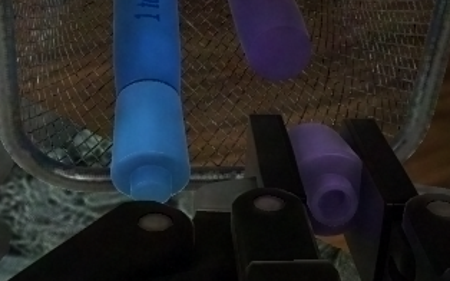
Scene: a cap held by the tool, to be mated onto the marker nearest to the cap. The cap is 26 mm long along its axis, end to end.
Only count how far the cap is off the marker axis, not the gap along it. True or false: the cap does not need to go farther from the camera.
True

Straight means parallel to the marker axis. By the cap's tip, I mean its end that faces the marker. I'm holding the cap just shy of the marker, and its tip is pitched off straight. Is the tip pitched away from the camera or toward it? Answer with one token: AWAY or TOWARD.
AWAY

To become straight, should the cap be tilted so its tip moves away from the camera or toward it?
It should be tilted so its tip moves toward the camera.

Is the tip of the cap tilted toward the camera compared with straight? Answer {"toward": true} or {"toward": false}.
{"toward": false}
